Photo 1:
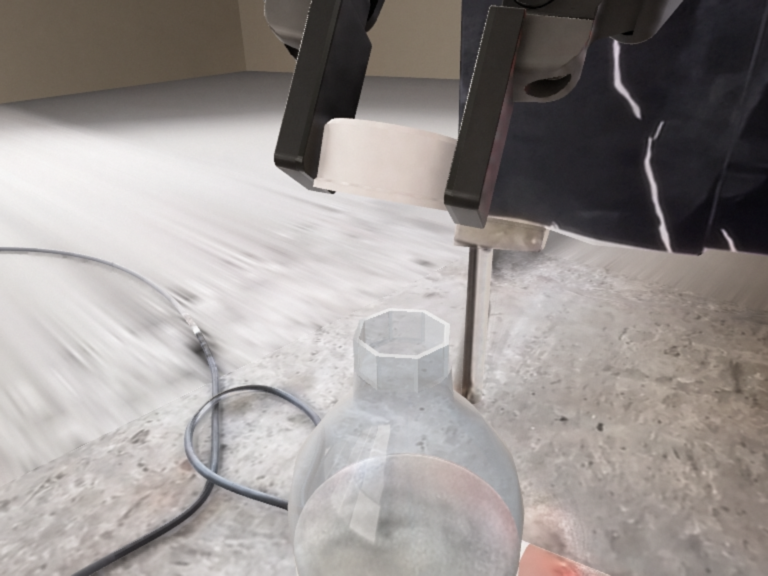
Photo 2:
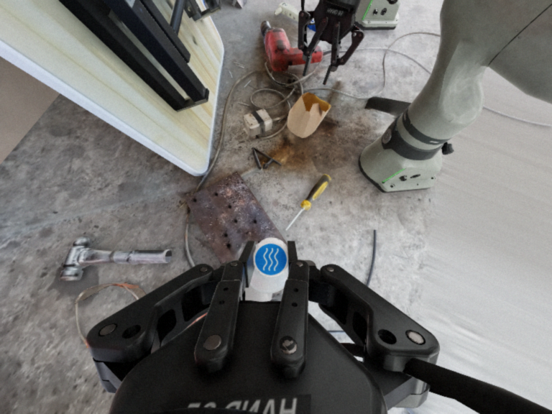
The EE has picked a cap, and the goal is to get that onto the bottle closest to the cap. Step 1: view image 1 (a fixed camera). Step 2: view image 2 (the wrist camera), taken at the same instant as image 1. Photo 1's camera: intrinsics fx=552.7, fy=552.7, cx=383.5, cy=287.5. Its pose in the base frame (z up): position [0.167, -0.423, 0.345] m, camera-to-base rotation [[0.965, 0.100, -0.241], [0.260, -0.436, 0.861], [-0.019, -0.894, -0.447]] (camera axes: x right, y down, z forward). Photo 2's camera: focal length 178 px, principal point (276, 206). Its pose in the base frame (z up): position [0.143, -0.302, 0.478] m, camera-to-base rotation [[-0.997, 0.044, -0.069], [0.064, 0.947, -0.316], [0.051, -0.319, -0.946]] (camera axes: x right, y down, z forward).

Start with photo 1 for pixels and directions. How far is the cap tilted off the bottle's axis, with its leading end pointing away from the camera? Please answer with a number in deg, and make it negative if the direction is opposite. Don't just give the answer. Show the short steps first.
If it were straight, the cap would be seen about 73° from end-on
It's seen about 89° from end-on
Its tail end leans 89 - 73 = 16° away from the camera, so its leading end points towards the camera
So: -16
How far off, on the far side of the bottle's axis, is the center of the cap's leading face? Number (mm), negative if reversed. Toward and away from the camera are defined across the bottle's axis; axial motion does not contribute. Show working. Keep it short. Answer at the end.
Leading end at (386, 199), bottle at (402, 331)
Gap along the axis ≈ 38.3 mm
Pushed straight on, it lands at (389, 349)
Its miss has a component of 17.9 px towards the camera
Scale that way ≈ 2.1 px/mm
Offset = 17.9 / 2.1 = 8.5 mm
So: -8.5
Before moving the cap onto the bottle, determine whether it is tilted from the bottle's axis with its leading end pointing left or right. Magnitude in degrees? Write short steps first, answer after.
Leading end at (386, 199)
10 mm back along its center line: (394, 152)
If it were straight, that would be at (385, 152)
The difference has a component of 8.9 px right
At about 4.76 px/mm, that's 8.9 / 4.76 = 1.9 mm
Its tail end leans asin(1.9 / 10) = 11° that way, so its leading end points left
So: left, 11 deg
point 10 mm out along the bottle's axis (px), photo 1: (402, 297)
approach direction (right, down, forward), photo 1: [0.02, 0.89, 0.45]
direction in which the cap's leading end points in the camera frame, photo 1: [-0.17, 0.97, 0.17]
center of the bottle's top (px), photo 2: (270, 265)
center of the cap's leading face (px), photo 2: (271, 254)
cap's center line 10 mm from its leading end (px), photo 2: (271, 258)
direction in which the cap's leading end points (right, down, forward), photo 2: [0.04, -0.01, 1.00]
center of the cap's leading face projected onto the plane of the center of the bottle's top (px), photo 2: (270, 257)
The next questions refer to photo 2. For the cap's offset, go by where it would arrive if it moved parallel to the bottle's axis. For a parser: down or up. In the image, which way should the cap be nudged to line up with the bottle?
down
